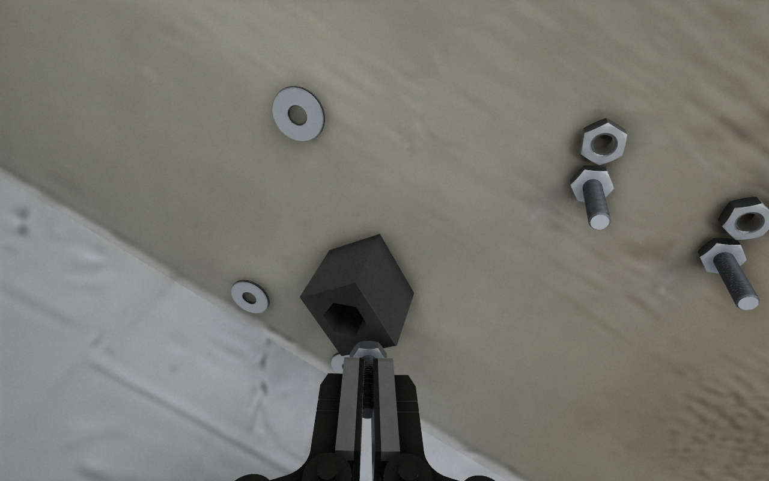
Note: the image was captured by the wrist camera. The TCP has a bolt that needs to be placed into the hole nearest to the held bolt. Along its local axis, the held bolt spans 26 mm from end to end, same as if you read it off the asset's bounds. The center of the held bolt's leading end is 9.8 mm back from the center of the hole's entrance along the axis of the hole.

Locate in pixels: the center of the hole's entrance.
[344, 319]

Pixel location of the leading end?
[368, 352]

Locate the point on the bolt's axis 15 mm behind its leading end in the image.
[367, 384]

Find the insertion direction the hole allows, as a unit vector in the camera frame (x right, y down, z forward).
[0.26, -0.54, 0.80]

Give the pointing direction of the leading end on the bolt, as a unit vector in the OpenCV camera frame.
[-0.02, -0.51, 0.86]

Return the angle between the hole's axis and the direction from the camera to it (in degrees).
48

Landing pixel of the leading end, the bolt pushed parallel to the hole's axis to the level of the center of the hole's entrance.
[375, 333]

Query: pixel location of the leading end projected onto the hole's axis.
[336, 337]

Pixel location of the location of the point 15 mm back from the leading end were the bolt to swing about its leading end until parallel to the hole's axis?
[355, 385]

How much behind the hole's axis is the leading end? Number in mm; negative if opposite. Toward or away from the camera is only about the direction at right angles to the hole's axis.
0

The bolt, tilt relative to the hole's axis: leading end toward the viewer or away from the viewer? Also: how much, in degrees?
9 degrees away

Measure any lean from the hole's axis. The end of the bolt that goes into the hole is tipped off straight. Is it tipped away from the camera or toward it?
away

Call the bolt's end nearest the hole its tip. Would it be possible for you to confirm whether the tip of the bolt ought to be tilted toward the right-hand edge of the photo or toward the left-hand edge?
It ought to be tilted toward the right-hand edge.

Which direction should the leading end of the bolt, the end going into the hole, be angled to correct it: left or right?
right
